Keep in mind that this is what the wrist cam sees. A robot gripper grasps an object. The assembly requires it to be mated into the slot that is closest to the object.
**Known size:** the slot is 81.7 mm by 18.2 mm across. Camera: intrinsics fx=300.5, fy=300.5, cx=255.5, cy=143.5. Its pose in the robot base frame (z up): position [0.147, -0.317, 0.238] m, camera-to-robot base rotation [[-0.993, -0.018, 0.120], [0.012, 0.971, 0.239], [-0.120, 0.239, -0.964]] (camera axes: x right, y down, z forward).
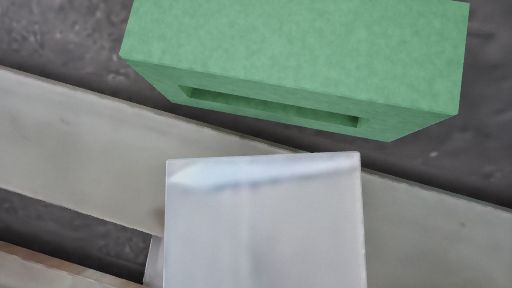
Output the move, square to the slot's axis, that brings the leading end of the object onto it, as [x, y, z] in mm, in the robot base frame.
[0.5, 0.8, -2.0]

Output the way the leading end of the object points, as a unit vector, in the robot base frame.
[0.06, -0.93, -0.37]

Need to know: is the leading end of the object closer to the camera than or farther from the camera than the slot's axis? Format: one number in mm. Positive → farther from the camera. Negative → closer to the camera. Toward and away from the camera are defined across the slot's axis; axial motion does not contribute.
-2

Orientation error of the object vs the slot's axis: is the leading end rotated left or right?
Left

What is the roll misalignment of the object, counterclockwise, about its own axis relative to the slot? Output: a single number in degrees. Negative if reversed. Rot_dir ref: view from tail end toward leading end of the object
0.2

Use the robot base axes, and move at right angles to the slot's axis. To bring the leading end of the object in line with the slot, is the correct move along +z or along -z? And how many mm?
-z, 2 mm

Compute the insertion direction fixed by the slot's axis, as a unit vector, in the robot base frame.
[-0.16, -0.91, -0.39]

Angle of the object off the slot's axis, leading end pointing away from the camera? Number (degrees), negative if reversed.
-0.1

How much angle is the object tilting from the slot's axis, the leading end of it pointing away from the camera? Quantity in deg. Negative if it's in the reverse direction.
-0.1

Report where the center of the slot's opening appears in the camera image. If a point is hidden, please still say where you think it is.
(271, 107)

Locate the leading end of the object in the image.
(262, 155)

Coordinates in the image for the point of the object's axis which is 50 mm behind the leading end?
(265, 279)

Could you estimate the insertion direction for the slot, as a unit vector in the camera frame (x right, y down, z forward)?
[0.20, -0.97, 0.14]

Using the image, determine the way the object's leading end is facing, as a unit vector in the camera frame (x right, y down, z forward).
[-0.02, -0.99, 0.14]

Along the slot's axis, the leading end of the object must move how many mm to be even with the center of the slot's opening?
22 mm

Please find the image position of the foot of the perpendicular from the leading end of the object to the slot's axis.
(262, 155)

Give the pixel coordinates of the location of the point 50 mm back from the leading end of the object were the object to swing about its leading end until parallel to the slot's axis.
(238, 276)

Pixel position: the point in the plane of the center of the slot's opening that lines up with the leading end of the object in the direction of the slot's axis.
(272, 106)
